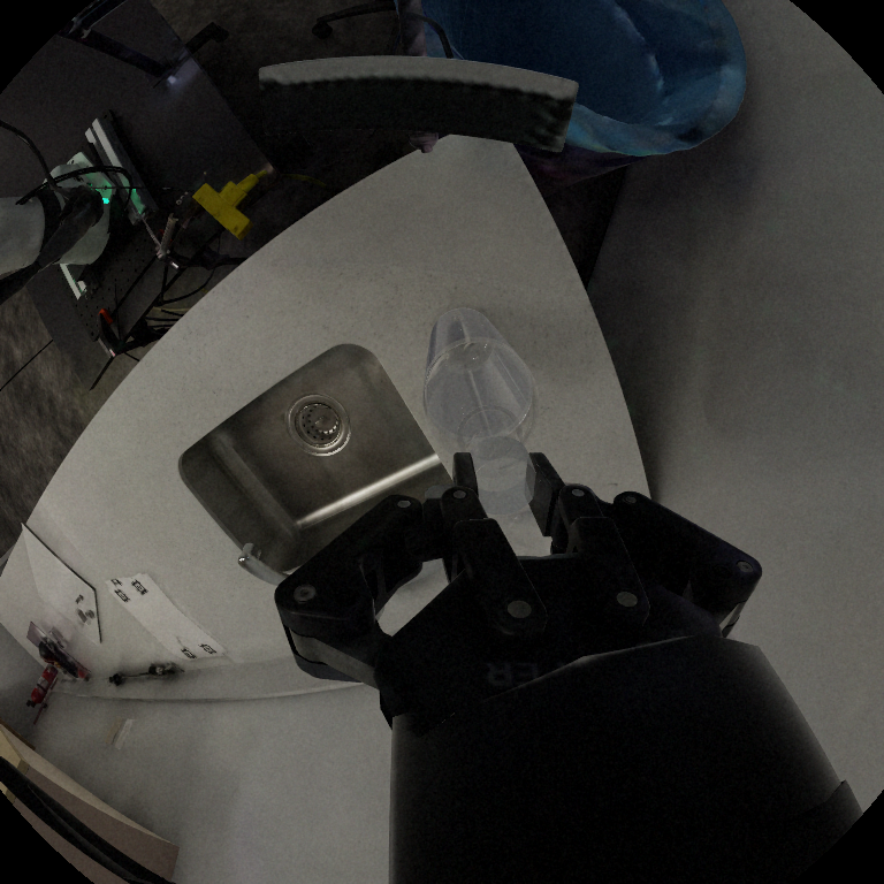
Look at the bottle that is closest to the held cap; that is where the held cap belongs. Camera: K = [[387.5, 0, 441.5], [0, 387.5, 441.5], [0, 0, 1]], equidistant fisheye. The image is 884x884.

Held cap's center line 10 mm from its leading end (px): (500, 477)
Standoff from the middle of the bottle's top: 0.022 m
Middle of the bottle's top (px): (490, 437)
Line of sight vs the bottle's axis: 26°
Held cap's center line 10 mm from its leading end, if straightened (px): (500, 476)
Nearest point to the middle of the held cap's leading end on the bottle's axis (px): (496, 458)

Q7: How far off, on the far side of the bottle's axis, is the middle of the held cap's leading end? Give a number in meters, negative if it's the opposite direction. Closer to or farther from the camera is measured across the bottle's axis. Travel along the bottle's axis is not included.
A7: 0.003

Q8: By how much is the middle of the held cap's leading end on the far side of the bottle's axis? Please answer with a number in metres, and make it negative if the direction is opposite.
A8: 0.003
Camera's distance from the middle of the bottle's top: 19.2 cm
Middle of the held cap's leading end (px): (497, 465)
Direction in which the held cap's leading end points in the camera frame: [-0.01, -0.49, 0.87]
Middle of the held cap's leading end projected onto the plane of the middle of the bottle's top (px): (492, 443)
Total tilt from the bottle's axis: 4°
